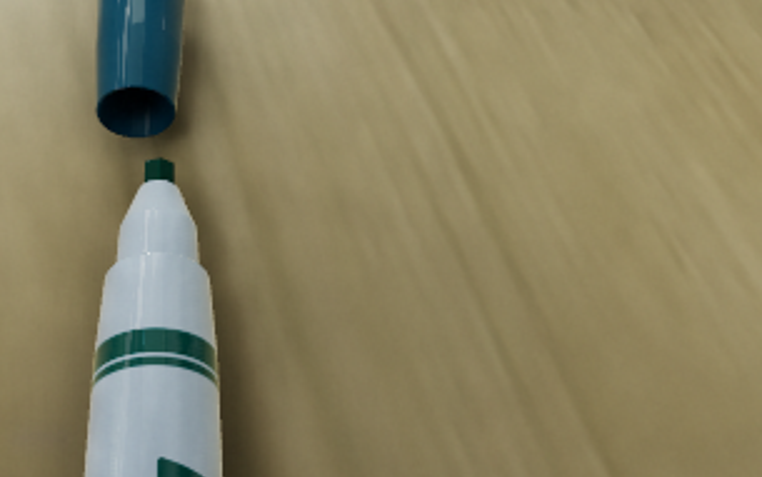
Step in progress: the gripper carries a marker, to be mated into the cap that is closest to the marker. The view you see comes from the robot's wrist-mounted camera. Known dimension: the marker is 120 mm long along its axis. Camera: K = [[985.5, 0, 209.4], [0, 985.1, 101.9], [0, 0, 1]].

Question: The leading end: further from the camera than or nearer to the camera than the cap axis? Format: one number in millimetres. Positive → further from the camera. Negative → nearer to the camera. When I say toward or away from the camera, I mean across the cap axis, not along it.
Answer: -0.3
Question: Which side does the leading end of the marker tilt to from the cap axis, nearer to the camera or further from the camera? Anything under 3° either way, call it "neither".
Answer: neither
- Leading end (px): (156, 159)
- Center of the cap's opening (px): (136, 112)
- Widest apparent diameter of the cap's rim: 75 px
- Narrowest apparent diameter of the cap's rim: 49 px
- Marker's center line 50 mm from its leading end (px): (150, 450)
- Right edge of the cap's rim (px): (173, 114)
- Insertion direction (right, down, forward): [-0.01, -0.74, 0.67]
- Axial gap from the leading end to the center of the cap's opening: 10.3 mm
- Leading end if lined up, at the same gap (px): (133, 159)
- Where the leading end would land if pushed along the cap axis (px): (157, 112)
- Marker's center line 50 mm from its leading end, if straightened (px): (148, 455)
